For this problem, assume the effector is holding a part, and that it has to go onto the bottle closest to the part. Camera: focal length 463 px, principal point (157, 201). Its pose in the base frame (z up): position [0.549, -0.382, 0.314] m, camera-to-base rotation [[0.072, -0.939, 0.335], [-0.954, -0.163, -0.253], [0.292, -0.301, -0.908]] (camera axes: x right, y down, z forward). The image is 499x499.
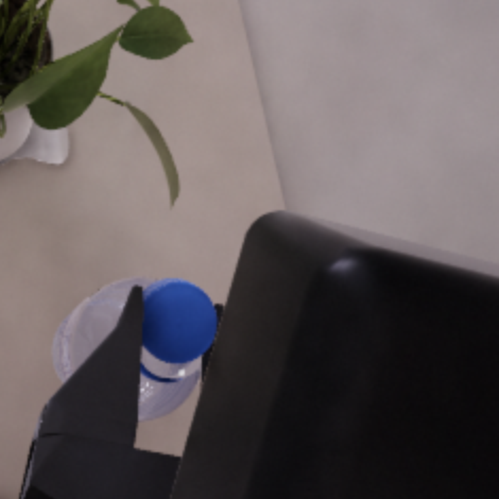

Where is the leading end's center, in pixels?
(171, 317)
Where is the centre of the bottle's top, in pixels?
(176, 343)
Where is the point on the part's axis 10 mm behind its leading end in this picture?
(177, 321)
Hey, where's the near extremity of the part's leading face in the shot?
(132, 322)
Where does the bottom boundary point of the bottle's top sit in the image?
(181, 378)
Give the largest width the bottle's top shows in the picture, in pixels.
70 px
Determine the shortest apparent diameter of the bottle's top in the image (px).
62 px
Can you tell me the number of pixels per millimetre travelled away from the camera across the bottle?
2.5
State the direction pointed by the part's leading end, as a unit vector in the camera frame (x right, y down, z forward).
[-0.16, 0.11, 0.98]
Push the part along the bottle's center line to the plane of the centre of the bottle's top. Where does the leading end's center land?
(166, 319)
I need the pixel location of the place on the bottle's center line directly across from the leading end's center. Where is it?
(182, 342)
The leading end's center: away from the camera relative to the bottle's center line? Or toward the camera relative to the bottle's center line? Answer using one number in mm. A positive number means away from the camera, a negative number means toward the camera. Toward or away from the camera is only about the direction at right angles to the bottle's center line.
-3
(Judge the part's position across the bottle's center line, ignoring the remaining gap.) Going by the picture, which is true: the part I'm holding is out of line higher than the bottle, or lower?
higher
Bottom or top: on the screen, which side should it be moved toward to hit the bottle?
bottom
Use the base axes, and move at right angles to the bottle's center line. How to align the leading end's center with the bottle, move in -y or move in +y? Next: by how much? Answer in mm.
-y, 5 mm
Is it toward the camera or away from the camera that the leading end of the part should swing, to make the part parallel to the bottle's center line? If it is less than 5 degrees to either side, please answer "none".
Toward
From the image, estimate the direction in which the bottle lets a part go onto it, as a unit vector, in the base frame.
[0.00, 0.00, -1.00]
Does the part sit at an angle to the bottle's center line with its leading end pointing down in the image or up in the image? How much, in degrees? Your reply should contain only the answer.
Up, 10 degrees
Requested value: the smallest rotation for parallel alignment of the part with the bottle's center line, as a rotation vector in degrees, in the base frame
[7, 12, 0]
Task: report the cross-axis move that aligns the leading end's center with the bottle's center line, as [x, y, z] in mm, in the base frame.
[-8.6, -4.6, 0.0]
